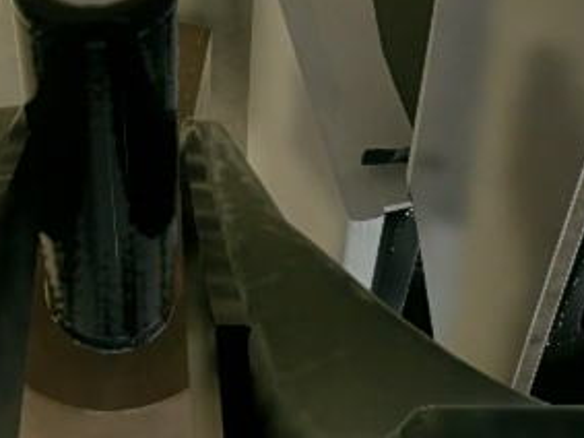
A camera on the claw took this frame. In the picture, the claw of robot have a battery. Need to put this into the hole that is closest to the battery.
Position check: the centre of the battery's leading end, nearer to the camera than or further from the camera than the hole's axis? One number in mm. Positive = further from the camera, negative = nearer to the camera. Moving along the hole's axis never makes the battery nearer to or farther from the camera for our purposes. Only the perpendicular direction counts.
-9
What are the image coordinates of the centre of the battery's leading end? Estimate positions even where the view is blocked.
[112, 297]
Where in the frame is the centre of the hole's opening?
[113, 281]
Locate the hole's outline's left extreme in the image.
[43, 287]
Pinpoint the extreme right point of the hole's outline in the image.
[181, 274]
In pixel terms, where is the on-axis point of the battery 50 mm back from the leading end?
[100, 59]
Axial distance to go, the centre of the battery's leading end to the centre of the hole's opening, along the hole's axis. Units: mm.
10 mm
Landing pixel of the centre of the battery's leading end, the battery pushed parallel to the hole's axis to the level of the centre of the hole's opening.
[115, 334]
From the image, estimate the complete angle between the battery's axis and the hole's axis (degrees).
1.6°
